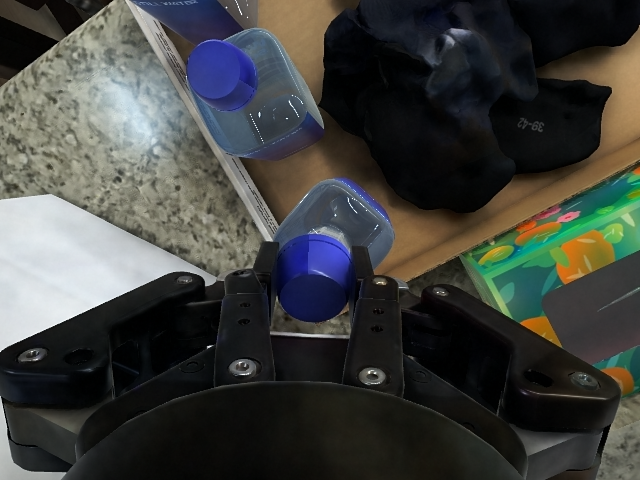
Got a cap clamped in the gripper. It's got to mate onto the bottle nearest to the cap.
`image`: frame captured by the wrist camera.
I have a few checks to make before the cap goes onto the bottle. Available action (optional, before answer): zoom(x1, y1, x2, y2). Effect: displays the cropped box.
zoom(270, 200, 390, 320)
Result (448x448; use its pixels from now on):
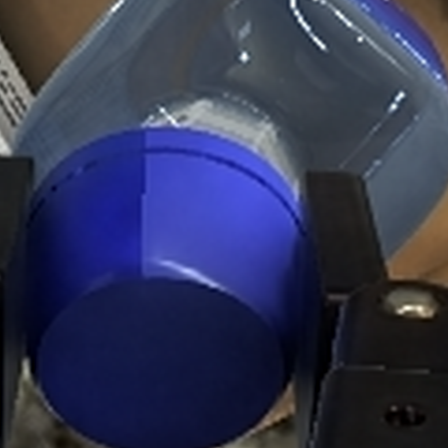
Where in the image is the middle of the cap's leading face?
[165, 236]
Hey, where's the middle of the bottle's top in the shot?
[191, 216]
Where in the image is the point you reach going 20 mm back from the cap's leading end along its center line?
[160, 361]
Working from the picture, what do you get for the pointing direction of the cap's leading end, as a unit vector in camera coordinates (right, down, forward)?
[0.02, -0.59, 0.81]
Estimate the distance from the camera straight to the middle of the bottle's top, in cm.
20.6 cm
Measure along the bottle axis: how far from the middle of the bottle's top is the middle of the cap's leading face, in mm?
Can't tell exactly from nearly end-on: probably 23 to 45 mm. A side view would settle it.
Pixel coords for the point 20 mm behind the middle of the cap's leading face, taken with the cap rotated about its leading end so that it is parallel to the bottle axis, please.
[135, 277]
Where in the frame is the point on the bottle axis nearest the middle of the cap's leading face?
[159, 260]
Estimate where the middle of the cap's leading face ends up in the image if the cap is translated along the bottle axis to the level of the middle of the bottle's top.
[196, 195]
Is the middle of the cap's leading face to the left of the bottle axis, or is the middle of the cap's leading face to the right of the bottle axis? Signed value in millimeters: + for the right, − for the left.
+1
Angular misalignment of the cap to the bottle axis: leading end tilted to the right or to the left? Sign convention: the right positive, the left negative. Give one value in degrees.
-6
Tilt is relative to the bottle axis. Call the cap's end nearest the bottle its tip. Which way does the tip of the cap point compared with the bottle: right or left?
Left
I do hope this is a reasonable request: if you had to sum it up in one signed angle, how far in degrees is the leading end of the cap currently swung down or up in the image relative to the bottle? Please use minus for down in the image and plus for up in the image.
+27°
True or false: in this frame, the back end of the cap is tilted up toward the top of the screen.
False
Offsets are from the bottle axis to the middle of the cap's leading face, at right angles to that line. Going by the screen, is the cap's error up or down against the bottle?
The error is up on the screen.
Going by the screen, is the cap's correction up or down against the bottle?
The correction is down on the screen.
